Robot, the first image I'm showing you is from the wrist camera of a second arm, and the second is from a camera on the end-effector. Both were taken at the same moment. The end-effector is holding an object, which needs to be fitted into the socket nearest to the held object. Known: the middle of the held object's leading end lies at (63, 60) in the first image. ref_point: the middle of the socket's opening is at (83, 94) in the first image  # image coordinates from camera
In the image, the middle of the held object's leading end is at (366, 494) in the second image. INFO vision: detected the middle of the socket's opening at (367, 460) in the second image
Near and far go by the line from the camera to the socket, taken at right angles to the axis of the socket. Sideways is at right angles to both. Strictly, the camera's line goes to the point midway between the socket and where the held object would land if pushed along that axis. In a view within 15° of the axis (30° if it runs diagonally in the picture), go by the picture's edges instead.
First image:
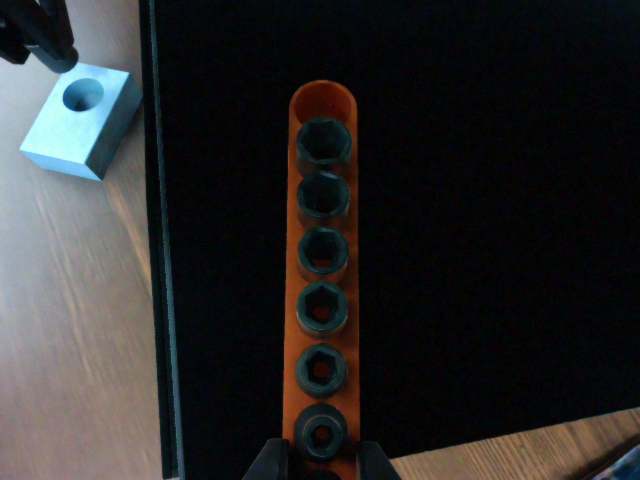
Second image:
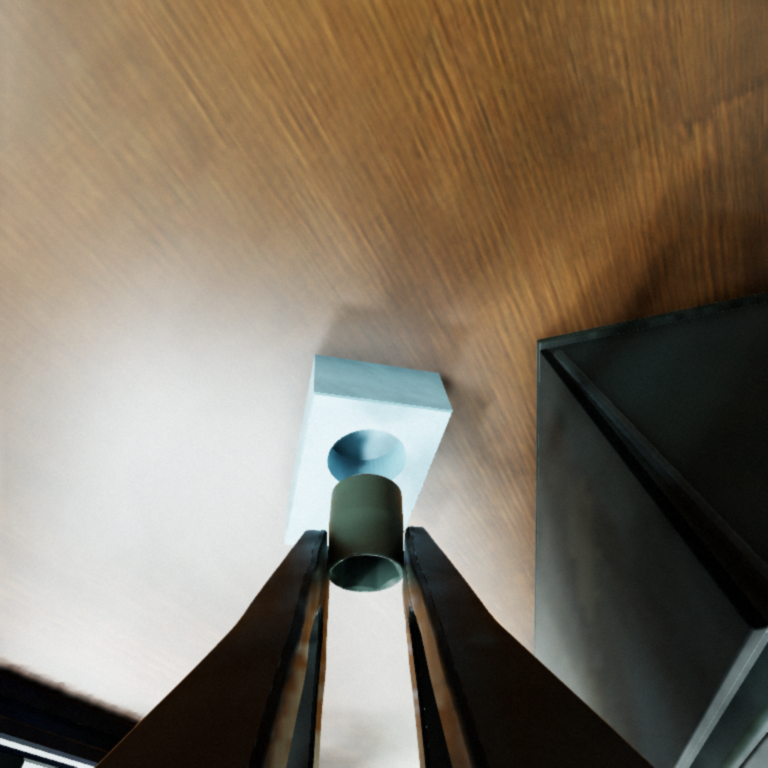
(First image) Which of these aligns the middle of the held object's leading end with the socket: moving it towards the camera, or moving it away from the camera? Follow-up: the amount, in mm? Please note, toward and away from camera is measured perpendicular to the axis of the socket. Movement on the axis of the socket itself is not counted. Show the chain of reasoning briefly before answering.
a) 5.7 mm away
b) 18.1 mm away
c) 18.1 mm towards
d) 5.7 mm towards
The first image: leading end at (63, 60), socket at (83, 94)
The second image: leading end at (366, 494), socket at (367, 460)
Let g be the gap along the axis, d the offset away from the first image's camera, and s the offset to the right in the first image
s ≈ 2.9 mm
In the first image it looks 16.9 mm out along the axis: 0.73 g + 0.68 d - 0.01 s = 16.9
In the second image it looks 7.8 mm out along the axis: 0.69 g - 0.58 d - 0.43 s = 7.8
Solving: g = 17.9 mm, d = 5.7 mm
So: d

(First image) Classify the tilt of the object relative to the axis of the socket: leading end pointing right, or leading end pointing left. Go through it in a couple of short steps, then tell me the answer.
Leading end at (63, 60)
10 mm back along its center line: (49, 46)
If it were straight, that would be at (51, 44)
The difference has a component of 2.7 px left
At about 2.2 px/mm, that's 2.7 / 2.2 = 1.2 mm
Its rear end leans asin(1.2 / 10) = 7° that way, so its leading end points right
So: right
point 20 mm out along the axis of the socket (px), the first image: (61, 67)
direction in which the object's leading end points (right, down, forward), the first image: [0.10, 0.26, 0.96]
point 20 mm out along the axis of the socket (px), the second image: (374, 519)
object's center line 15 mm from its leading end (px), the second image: (366, 555)
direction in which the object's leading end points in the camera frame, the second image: [-0.02, -0.64, 0.77]
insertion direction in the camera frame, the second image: [-0.11, -0.56, 0.82]
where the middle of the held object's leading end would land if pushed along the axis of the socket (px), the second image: (361, 443)
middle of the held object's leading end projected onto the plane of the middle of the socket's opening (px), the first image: (82, 85)

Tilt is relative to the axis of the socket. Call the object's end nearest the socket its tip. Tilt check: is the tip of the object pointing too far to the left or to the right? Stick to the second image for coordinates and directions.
right

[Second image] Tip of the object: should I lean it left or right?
Left.
